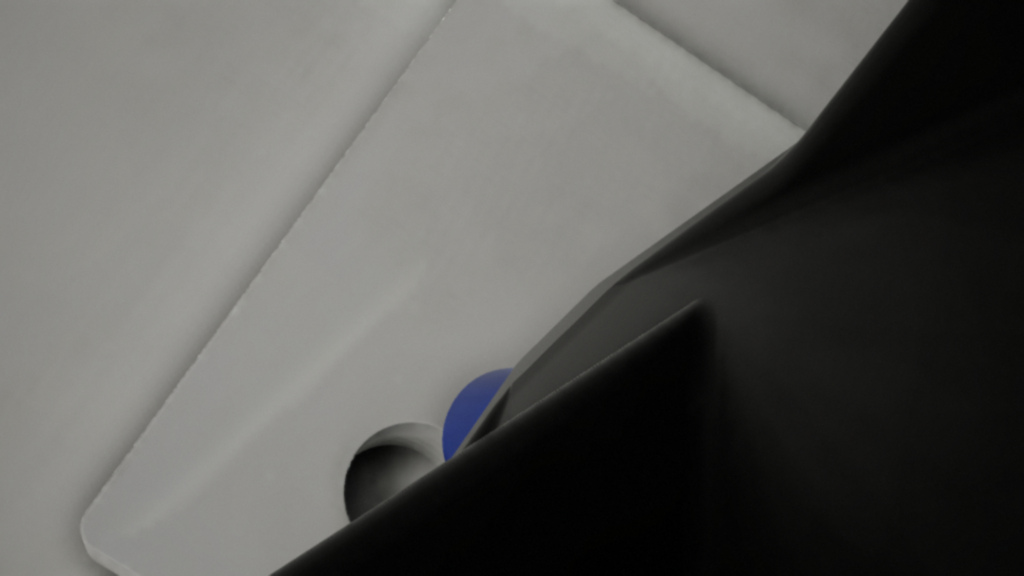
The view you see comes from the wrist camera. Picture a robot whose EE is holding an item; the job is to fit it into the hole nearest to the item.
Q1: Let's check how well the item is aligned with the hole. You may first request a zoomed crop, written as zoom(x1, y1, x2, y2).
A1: zoom(170, 136, 610, 576)
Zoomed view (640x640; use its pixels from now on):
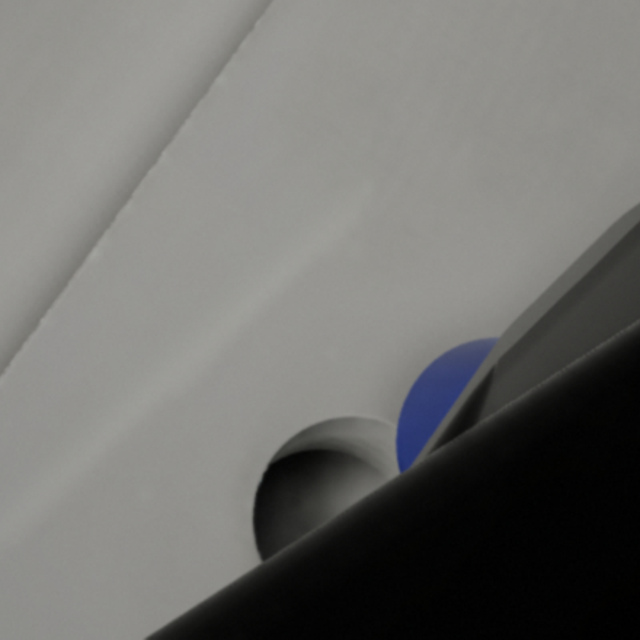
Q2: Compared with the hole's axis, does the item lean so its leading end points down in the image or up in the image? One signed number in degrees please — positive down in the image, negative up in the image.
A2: -14
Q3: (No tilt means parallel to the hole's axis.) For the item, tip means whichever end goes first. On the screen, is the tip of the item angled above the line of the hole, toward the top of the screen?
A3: Yes
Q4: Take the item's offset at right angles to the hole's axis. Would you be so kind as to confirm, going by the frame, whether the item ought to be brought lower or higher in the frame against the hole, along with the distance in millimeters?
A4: Lower, 4 mm
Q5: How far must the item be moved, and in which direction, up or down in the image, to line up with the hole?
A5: 4 mm down
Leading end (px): (495, 441)
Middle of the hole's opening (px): (357, 518)
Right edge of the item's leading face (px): (592, 448)
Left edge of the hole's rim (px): (254, 512)
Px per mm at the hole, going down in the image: 12.1
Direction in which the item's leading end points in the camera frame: [-0.29, 0.10, 0.95]
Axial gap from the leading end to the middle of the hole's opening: 16 mm
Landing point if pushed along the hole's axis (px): (438, 479)
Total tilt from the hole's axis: 14°
